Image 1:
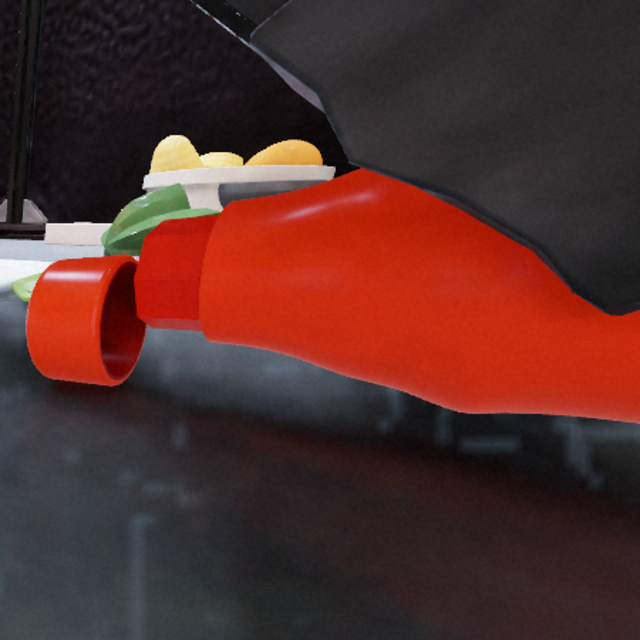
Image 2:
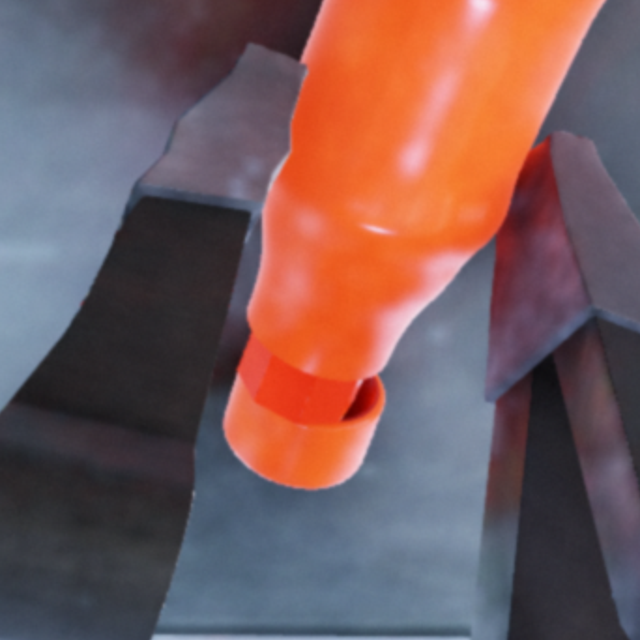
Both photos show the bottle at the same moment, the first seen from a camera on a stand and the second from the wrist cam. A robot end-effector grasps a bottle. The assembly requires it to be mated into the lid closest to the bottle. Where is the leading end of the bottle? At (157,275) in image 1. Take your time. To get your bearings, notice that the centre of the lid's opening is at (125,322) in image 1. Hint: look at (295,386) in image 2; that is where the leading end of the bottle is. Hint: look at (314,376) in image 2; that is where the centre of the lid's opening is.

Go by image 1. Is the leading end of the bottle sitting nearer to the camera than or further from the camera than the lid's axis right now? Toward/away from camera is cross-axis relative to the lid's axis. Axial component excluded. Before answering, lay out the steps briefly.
Image 1: leading end at (157,275), lid at (125,322)
Image 2: leading end at (295,386), lid at (314,376)
Let g be the gap along the axis, d the offset away from image 1's camera, and s the offset downward in image 1
s ≈ -7.0 mm
In image 1 it looks 3.7 mm out along the axis: 0.93 g + 0.36 d + 0.02 s = 3.7
In image 2 it looks -1.9 mm across the axis (right is positive): -0.99 d - 0.14 s = -1.9
Solving: g = 3.0 mm, d = 2.9 mm
Final answer: further
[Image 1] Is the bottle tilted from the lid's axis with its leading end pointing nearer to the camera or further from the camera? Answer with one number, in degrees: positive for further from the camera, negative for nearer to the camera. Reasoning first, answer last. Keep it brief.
Leading end at (157,275)
30 mm back along its center line: (455,270)
If it were straight, that would be at (456,263)
The difference has a component of 1.8 px nearer to the camera
At about 0.95 px/mm, that's 1.8 / 0.95 = 1.9 mm
Its rear end leans asin(1.9 / 30) = 4° that way, so its leading end points further from the camera
Final answer: 4
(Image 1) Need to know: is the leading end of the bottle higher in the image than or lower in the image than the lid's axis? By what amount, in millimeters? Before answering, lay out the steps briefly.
Leading end at (157,275), lid at (125,322)
Gap along the axis ≈ 3.0 mm
Pushed straight in, it lands at (137,276)
Its miss has a component of 46.1 px toward the top of the picture
Scale that way ≈ 6.56 px/mm
Offset = 46.1 / 6.56 = 7.0 mm
Final answer: 7.0 mm higher
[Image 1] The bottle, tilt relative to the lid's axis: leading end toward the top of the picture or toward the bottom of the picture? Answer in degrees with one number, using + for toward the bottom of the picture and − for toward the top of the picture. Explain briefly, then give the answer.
Leading end at (157,275)
30 mm back along its center line: (455,270)
If it were straight, that would be at (456,263)
The difference has a component of 7.9 px toward the bottom of the picture
At about 10.07 px/mm, that's 7.9 / 10.07 = 0.8 mm
Its rear end leans asin(0.8 / 30) = 2° that way, so its leading end points toward the top of the picture
Final answer: -2
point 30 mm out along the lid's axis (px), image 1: (401,330)
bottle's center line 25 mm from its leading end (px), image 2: (362,229)
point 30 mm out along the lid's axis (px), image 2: (379,192)
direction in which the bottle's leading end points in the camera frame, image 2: [-0.31, 0.77, 0.55]
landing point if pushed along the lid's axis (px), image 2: (289,403)
